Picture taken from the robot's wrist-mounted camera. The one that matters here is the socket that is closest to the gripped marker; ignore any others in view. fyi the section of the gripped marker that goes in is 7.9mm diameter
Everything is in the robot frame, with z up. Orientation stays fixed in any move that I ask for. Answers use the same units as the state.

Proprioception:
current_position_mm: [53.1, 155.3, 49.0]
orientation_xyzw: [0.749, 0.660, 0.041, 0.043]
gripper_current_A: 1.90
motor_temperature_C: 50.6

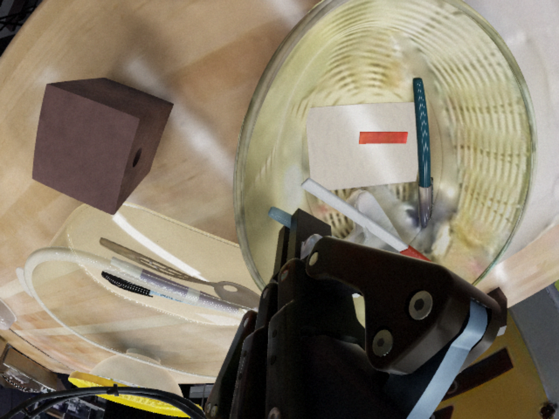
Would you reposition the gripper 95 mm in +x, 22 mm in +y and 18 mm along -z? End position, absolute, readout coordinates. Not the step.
[148.1, 177.3, 31.0]
